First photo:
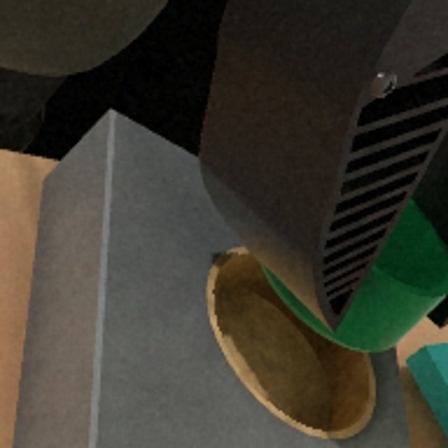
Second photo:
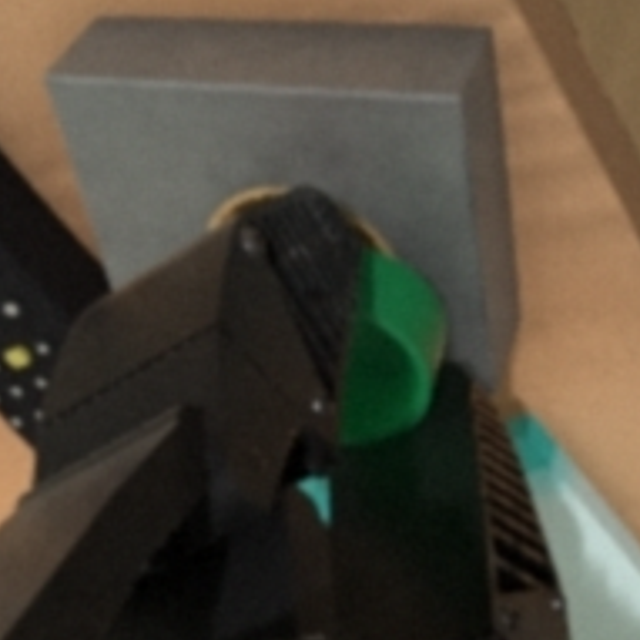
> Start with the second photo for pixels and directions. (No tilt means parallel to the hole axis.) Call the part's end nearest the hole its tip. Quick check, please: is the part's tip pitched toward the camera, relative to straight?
No
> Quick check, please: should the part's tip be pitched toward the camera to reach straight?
Yes
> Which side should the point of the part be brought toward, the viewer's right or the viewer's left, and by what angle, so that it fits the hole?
The viewer's right, 3.9°
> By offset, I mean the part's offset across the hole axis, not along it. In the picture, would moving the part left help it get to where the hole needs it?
Yes
